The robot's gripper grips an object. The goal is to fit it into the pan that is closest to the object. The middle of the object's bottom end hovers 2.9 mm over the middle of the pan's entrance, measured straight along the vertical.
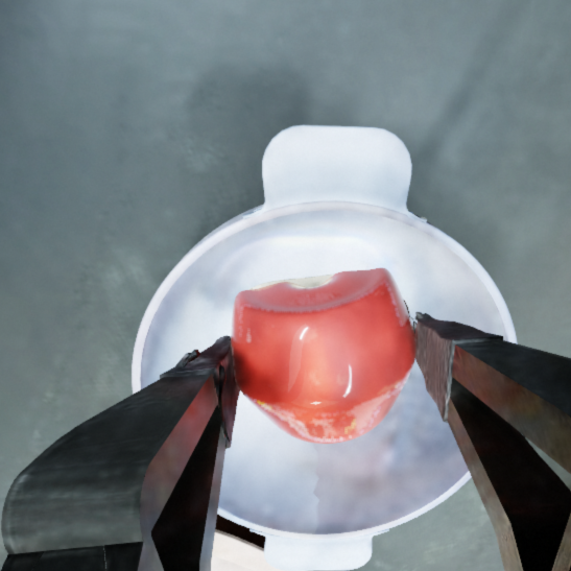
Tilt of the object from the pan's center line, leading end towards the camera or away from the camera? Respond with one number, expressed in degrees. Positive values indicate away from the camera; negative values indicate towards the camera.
-4
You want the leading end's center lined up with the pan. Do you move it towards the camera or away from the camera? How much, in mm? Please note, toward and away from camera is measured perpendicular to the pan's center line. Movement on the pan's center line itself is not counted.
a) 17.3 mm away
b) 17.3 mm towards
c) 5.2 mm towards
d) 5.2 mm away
a
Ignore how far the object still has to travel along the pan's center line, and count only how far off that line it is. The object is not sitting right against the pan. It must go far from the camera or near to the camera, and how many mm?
Far from the camera, by 17.3 mm.
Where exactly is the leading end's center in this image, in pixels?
[322, 349]
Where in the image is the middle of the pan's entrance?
[327, 395]
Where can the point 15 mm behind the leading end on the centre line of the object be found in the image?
[328, 377]
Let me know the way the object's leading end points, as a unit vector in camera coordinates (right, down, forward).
[-0.06, -0.45, 0.89]
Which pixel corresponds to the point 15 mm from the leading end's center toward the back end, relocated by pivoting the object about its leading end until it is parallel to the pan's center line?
[326, 374]
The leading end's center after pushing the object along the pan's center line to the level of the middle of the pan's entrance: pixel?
[322, 344]
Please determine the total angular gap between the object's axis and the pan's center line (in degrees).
4
